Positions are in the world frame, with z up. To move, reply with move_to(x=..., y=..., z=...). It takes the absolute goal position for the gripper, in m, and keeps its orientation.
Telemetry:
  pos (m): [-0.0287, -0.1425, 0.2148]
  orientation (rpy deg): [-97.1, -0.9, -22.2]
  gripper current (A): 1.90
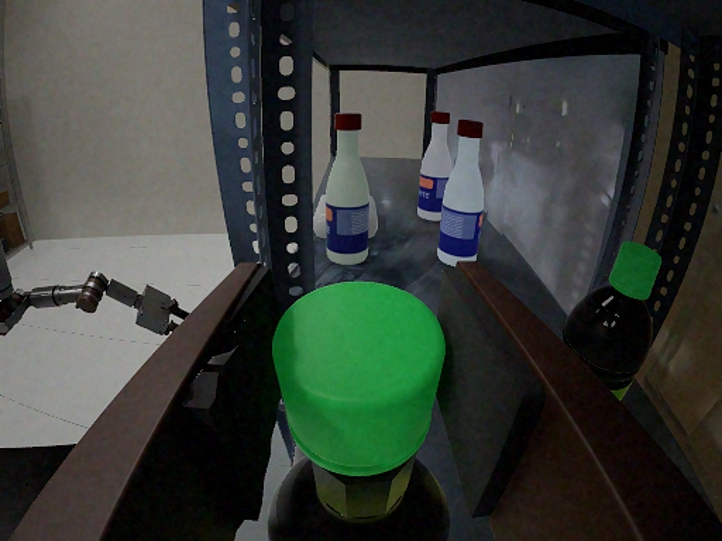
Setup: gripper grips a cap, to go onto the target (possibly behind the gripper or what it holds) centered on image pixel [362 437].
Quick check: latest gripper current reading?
1.90 A
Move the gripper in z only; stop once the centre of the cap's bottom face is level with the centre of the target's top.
move_to(x=-0.0287, y=-0.1425, z=0.2081)
